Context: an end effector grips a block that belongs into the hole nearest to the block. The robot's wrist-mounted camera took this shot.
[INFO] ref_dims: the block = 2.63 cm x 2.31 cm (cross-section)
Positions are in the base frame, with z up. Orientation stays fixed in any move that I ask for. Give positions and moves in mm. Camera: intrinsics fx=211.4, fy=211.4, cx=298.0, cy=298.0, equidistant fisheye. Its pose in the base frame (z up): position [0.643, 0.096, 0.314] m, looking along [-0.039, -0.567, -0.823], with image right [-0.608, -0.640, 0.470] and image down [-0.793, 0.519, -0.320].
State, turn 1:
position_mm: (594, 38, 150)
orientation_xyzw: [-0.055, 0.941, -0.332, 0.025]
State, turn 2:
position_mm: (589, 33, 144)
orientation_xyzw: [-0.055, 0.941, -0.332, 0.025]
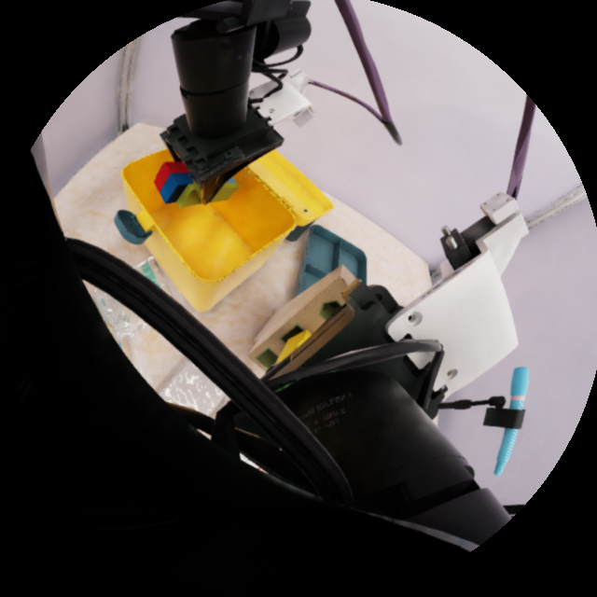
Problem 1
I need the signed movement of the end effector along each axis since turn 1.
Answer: (-5, -5, -6)
